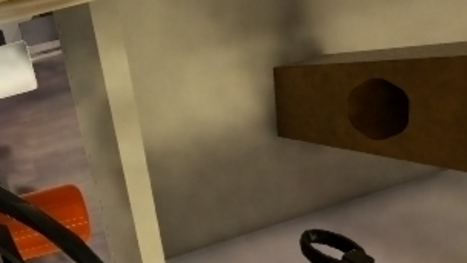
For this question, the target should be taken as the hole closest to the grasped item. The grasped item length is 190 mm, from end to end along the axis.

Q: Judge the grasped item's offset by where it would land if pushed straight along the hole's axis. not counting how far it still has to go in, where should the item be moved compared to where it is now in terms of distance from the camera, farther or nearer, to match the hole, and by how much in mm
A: farther, 3.3 mm

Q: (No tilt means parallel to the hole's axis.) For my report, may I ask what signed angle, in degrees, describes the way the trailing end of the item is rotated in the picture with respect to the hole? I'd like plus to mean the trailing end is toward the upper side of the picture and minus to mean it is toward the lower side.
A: +2.2°

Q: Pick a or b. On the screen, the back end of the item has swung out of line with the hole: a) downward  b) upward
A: b

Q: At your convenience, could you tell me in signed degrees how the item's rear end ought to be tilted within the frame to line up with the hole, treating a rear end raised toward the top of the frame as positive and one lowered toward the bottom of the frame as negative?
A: -2.2°

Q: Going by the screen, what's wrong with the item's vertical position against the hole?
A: It's low

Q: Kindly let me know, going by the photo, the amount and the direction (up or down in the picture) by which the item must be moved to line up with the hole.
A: Up, 10.4 mm
